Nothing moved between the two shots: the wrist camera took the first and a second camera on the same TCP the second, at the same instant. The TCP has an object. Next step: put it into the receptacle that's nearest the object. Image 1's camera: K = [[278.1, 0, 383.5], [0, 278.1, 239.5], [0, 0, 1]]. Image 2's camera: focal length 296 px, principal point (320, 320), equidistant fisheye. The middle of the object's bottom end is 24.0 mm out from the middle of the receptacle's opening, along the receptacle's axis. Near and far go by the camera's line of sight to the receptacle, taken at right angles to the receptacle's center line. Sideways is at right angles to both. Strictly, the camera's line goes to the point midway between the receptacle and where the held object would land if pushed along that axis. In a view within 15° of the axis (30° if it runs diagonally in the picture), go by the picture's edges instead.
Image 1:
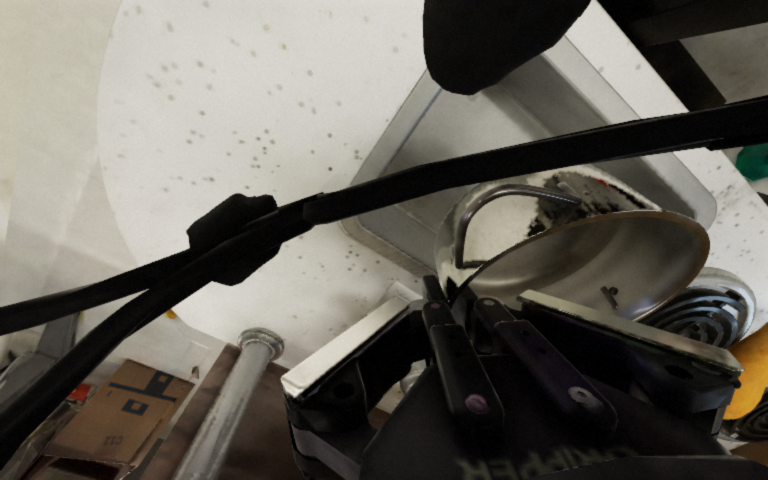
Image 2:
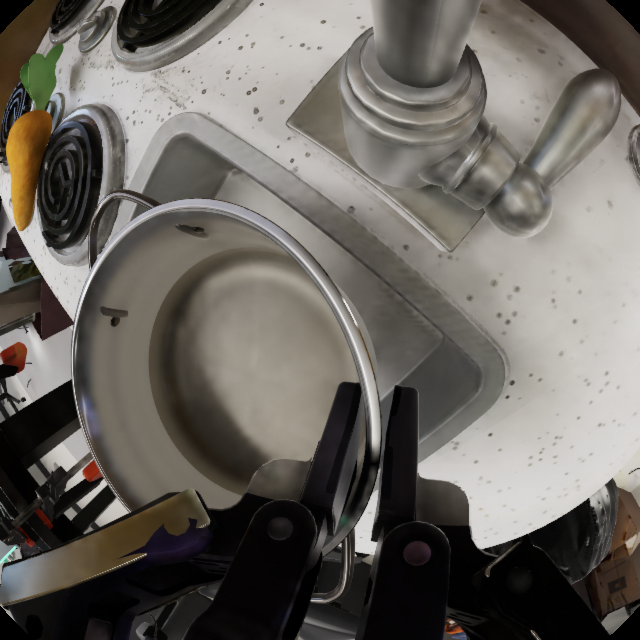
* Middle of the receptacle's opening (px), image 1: (525, 219)
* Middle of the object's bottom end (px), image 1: (515, 230)
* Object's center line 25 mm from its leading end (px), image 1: (531, 256)
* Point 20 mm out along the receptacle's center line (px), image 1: (537, 229)
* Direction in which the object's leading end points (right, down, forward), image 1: [-0.07, -0.69, 0.72]
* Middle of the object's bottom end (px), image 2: (255, 376)
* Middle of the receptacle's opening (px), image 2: (243, 348)
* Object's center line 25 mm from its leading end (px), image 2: (226, 387)
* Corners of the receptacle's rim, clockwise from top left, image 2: (176, 126), (492, 380), (315, 508), (98, 320)
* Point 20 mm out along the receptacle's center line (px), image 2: (226, 363)
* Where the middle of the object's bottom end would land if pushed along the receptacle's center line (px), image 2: (273, 356)
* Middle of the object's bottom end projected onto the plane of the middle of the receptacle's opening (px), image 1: (502, 216)
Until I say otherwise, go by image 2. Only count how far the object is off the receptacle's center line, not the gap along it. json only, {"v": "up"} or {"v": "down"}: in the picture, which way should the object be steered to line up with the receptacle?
{"v": "up"}
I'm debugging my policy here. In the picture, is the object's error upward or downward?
Downward
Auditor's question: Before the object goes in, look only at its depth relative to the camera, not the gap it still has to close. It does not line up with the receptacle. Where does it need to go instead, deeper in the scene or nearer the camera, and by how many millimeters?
Deeper in the scene, 11.1 mm
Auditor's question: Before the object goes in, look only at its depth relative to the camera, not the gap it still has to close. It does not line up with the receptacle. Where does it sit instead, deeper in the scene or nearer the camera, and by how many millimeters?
Nearer the camera, 11.1 mm
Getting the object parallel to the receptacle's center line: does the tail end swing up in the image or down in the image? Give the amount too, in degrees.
14° down
